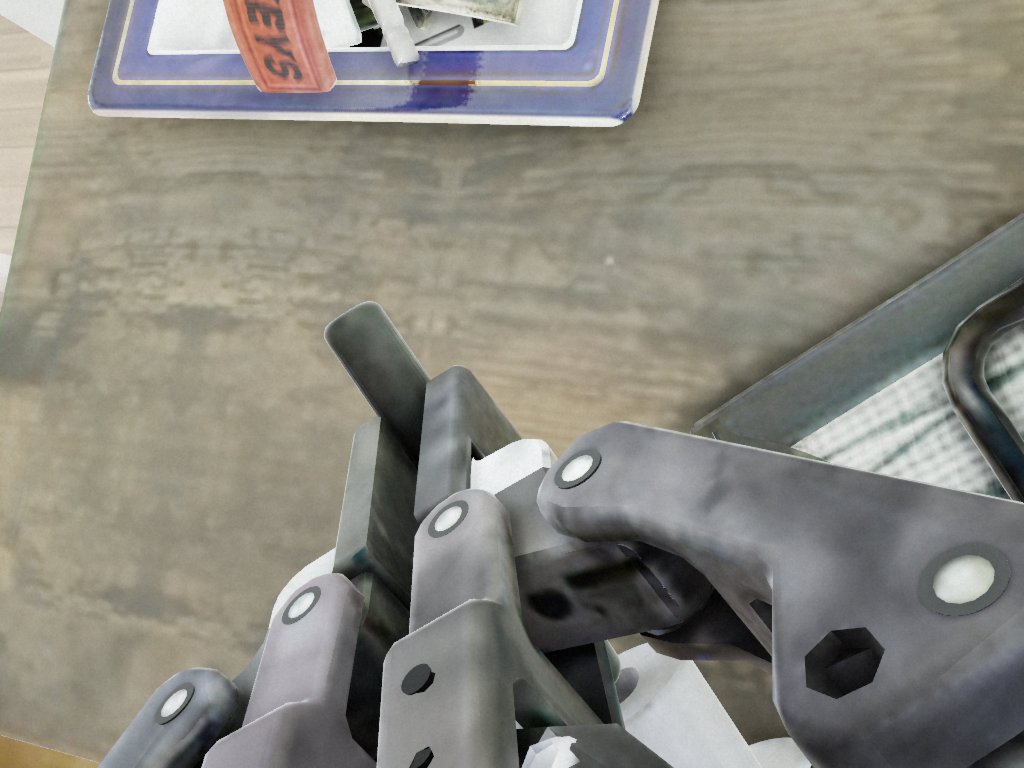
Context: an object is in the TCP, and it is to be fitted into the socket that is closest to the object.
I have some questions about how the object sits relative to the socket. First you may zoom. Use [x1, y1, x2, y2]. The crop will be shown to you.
[530, 628, 670, 768]
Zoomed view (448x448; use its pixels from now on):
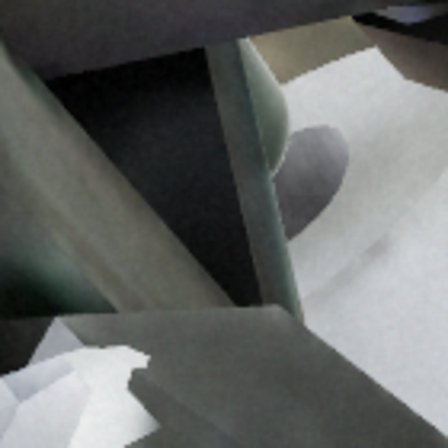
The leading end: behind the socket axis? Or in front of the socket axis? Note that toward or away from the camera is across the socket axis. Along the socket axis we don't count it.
in front
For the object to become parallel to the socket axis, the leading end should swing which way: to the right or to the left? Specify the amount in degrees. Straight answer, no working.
0.6° left
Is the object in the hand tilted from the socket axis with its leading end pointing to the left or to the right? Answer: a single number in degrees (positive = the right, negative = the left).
0.6
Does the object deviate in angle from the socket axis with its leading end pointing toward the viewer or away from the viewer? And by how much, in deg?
0.3° toward
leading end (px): (223, 185)
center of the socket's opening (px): (255, 205)
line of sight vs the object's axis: 71.3°
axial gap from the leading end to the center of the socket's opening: 3 mm
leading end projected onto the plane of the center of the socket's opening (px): (251, 228)
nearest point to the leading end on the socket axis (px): (227, 163)
